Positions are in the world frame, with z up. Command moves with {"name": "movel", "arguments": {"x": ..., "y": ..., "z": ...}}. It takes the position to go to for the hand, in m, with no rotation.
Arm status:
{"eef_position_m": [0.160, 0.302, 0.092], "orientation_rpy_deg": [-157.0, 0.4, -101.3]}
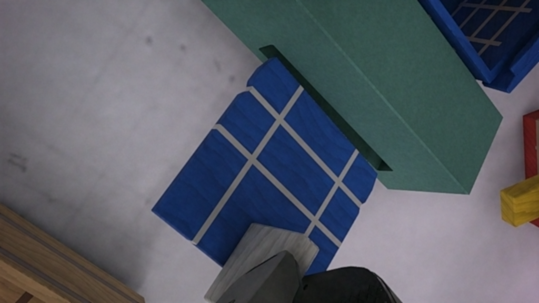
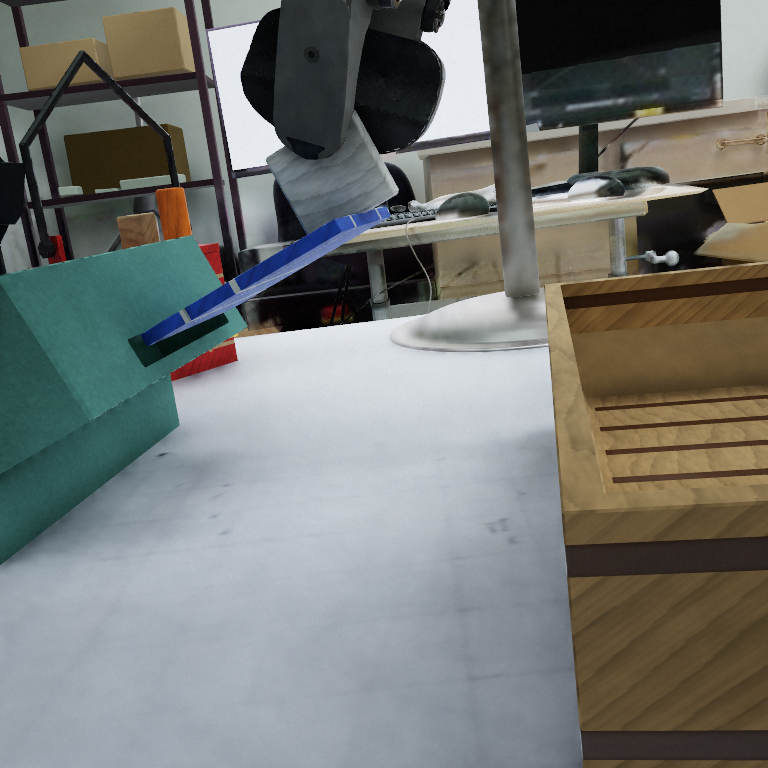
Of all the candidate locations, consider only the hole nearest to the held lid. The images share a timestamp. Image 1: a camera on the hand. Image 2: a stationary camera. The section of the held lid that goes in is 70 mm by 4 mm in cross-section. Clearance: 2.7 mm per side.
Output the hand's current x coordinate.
0.160
